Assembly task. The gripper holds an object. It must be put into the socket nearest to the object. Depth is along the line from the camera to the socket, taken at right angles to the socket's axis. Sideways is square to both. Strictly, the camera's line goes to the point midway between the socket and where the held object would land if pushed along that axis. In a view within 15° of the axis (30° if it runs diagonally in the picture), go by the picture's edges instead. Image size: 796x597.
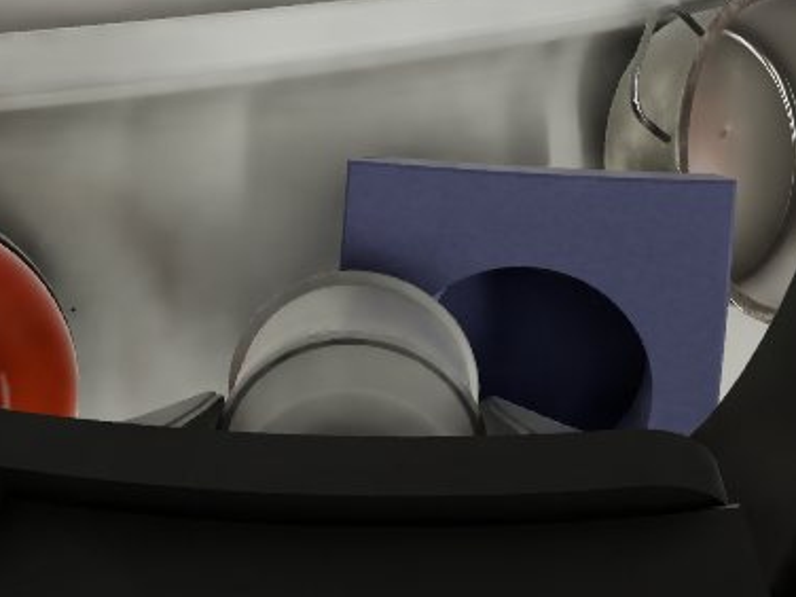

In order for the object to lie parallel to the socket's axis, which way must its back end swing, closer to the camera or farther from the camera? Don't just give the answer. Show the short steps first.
Leading end at (353, 388)
30 mm back along its center line: (352, 427)
If it were straight, that would be at (308, 428)
The difference has a component of 24.7 px closer to the camera
At about 5.67 px/mm, that's 24.7 / 5.67 = 4.4 mm
Its back end leans asin(4.4 / 30) = 8° that way, so its leading end points farther from the camera
Answer: farther
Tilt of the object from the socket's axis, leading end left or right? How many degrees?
left, 11 degrees
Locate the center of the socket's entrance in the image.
(518, 394)
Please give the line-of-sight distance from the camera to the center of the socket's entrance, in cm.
20.4 cm
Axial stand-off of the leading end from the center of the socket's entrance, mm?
Hard to tell when looking along the axis: probably 3 to 24 mm. A side view would help.
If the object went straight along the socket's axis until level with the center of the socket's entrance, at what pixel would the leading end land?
(362, 380)
